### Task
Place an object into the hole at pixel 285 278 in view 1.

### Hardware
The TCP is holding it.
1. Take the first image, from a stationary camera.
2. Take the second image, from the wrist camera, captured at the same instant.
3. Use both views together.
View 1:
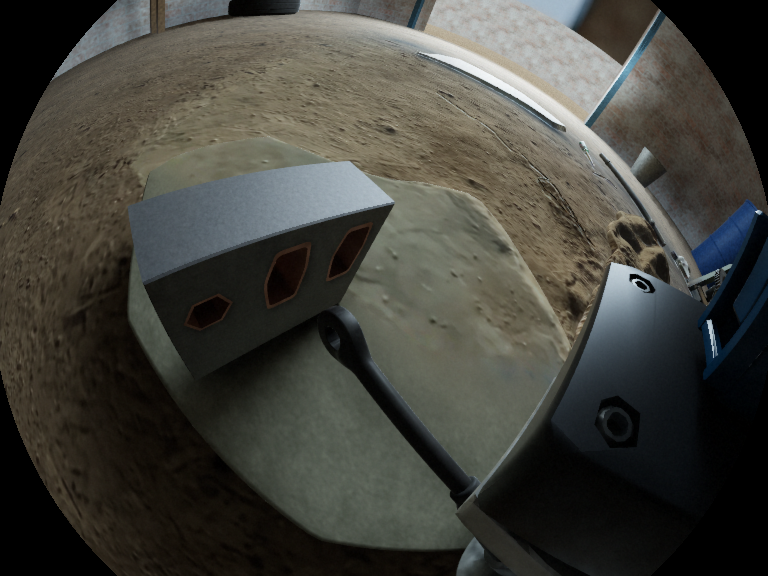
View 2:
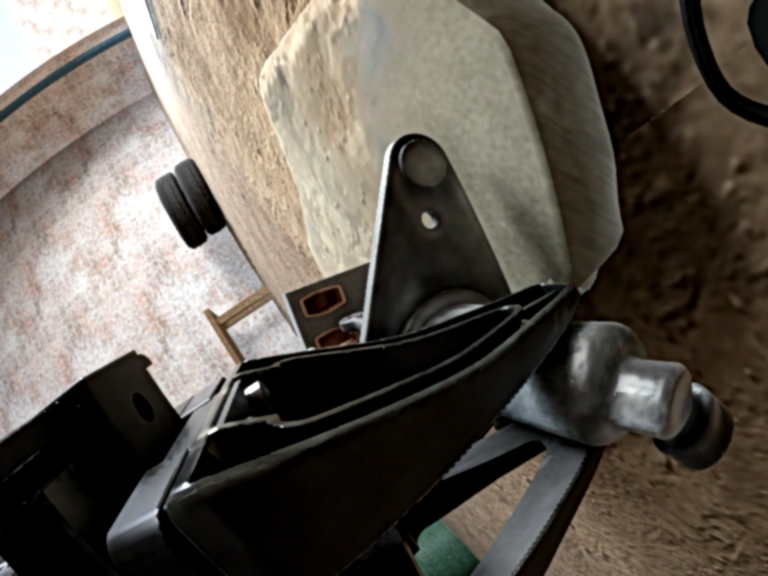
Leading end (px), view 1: (324, 311)
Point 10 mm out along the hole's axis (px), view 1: (304, 304)
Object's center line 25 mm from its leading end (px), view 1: (369, 374)
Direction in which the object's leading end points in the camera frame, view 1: [-0.60, -0.77, 0.22]
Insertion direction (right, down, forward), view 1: [-0.65, -0.73, 0.22]
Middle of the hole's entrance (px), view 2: (337, 339)
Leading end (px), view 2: (350, 320)
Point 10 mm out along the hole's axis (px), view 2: (341, 340)
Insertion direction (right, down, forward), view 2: [-0.33, 0.05, 0.94]
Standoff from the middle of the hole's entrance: 11 mm
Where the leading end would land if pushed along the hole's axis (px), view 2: (346, 319)
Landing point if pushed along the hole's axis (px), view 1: (305, 286)
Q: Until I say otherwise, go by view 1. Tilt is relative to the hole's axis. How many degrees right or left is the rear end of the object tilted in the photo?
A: 3° left.
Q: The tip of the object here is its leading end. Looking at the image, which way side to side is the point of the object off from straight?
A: Right
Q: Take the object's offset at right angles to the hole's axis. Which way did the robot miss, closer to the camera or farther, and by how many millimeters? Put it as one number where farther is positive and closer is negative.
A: +13 mm
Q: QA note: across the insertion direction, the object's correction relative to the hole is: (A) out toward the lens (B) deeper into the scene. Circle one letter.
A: A
